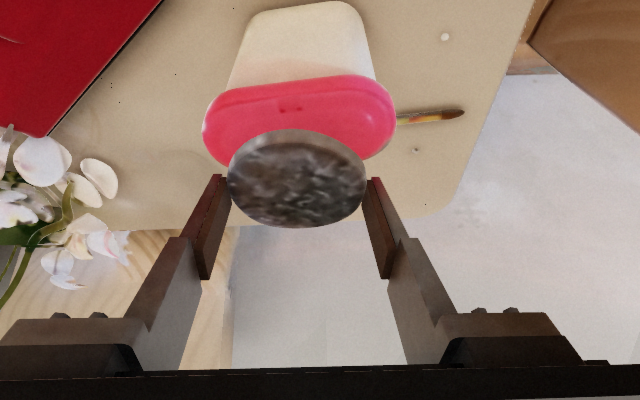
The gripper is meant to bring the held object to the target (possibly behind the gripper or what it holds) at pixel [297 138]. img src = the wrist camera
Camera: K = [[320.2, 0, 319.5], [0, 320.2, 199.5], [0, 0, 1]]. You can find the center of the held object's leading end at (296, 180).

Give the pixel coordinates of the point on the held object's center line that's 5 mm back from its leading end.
(296, 189)
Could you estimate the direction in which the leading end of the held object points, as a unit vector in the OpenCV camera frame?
[-0.02, -0.83, 0.56]
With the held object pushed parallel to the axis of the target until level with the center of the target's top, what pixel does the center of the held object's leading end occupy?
(298, 138)
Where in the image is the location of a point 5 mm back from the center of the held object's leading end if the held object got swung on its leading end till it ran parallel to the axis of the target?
(296, 188)
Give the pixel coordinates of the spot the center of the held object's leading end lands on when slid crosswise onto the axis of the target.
(295, 180)
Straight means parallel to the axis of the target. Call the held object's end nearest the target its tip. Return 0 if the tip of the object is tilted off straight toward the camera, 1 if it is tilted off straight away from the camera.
0
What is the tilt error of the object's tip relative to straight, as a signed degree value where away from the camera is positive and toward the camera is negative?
-5°
